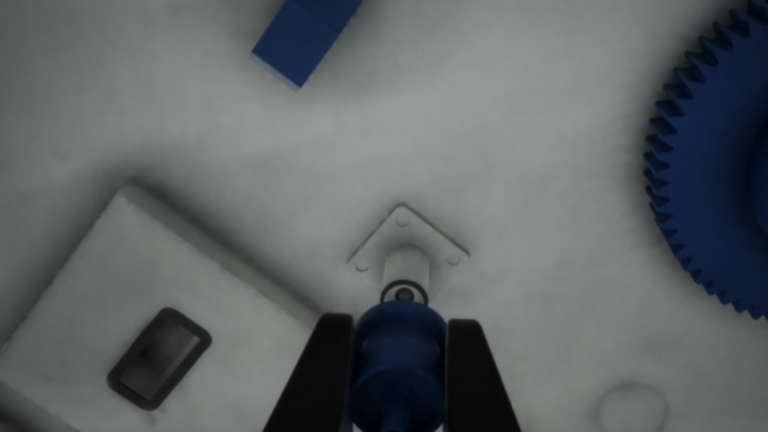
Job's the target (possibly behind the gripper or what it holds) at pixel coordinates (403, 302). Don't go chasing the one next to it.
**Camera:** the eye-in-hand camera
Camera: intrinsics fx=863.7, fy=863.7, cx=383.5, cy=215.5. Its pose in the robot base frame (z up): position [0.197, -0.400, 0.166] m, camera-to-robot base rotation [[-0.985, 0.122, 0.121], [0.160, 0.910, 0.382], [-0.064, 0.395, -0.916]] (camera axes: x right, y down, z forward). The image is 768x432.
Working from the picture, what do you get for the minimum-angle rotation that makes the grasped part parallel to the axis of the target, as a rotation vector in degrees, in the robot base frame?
[1, 0, 0]
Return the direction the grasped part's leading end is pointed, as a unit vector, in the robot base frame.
[0.00, -0.02, -1.00]
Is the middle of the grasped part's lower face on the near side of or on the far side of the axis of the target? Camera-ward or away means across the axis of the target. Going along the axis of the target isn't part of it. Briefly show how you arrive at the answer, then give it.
Leading end at (401, 341), target at (403, 302)
Gap along the axis ≈ 25.0 mm
Pushed straight on, it lands at (408, 263)
Its miss has a component of 39.2 px to the near side
Scale that way ≈ 5.15 px/mm
Offset = 39.2 / 5.15 = 7.6 mm
Answer: Near side
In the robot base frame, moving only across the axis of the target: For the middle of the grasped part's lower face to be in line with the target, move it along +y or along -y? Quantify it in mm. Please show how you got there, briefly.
Move right ≈ -0.2 mm, along [-0.97, 0.22, 0.00]
Move to the far side ≈ 7.6 mm, along [0.22, 0.97, 0.00]
y: -0.2 × 0.22 + 7.6 × 0.97 = 7.3 mm
Answer: 7.3 mm +y
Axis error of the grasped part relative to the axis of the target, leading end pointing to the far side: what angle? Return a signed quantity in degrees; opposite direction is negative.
-1
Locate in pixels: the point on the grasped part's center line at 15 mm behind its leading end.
(397, 404)
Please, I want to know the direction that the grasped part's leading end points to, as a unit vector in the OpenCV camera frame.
[0.06, -0.41, 0.91]
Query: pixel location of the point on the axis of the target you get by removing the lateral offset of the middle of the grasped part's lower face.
(396, 385)
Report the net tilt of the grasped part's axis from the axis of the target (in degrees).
1
